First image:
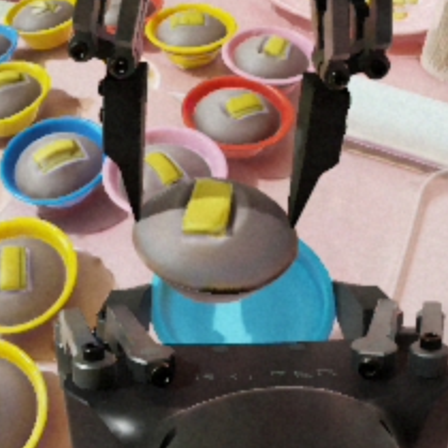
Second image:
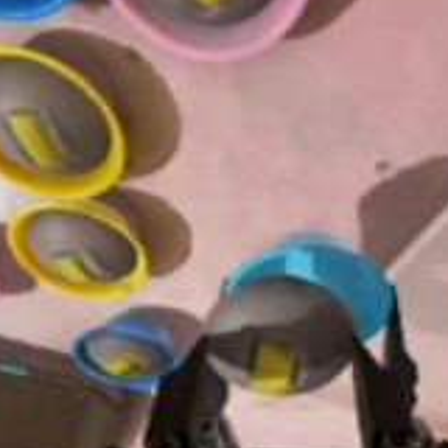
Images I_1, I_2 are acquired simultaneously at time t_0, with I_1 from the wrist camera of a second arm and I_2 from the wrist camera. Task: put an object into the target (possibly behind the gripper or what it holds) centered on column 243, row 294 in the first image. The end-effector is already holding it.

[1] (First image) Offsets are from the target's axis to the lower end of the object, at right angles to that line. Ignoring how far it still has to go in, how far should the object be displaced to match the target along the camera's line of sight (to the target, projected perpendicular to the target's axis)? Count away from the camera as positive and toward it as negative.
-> -7 mm
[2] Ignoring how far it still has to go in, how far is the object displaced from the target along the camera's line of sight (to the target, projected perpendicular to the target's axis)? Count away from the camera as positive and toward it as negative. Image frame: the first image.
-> +7 mm
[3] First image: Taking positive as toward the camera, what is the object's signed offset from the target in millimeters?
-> -7 mm
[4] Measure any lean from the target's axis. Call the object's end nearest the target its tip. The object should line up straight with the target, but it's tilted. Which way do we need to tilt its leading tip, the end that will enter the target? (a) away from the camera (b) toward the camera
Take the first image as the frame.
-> a
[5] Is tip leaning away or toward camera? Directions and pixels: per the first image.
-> toward
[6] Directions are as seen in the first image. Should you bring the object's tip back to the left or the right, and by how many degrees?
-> The right, 3°
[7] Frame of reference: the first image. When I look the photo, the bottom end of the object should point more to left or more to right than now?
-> right
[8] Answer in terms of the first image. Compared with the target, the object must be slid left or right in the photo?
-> Right
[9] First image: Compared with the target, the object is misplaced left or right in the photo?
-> Left
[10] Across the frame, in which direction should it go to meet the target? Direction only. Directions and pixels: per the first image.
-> right
